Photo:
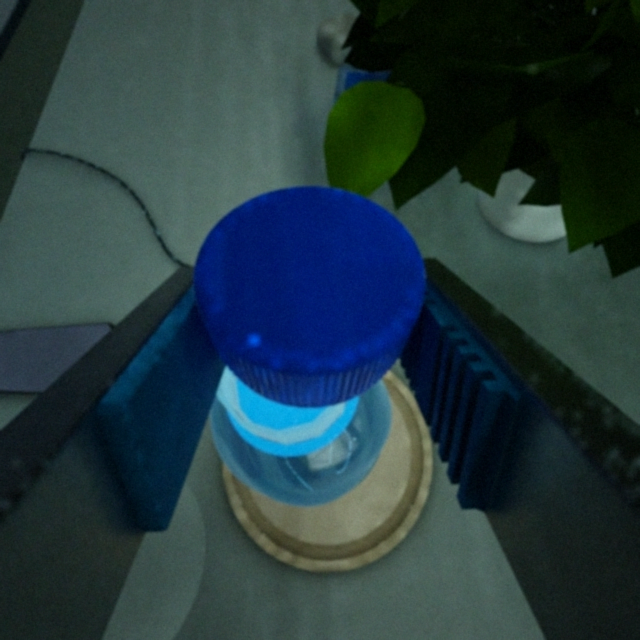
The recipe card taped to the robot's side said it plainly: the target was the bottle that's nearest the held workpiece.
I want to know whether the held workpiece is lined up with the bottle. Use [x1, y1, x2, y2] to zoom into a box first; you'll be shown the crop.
[160, 150, 500, 490]
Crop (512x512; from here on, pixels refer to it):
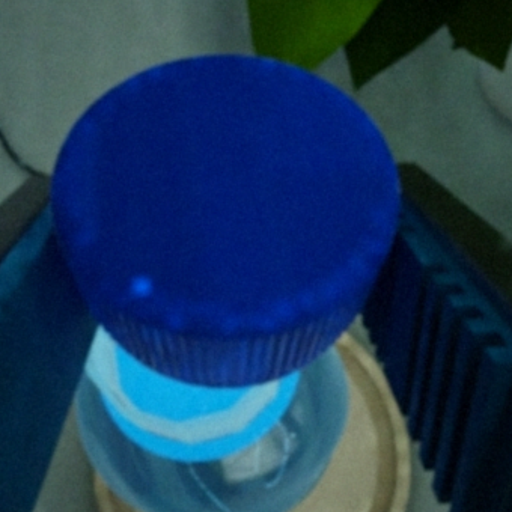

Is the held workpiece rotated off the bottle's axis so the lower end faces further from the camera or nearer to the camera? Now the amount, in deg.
3 deg nearer

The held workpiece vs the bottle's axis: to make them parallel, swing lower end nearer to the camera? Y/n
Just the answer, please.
No

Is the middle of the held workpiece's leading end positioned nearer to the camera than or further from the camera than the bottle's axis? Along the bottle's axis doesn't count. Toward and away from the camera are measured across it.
Further

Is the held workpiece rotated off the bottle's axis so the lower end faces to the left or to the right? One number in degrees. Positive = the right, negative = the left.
-5

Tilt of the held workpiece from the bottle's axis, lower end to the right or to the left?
Left
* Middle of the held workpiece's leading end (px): (226, 255)
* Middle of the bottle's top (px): (184, 321)
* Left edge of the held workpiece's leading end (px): (88, 289)
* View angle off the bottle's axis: 20 deg
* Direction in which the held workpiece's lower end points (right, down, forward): [-0.02, 0.50, 0.87]
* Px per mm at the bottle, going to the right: 5.9
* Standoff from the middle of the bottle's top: 15.4 mm
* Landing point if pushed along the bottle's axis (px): (232, 293)
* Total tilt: 6 deg
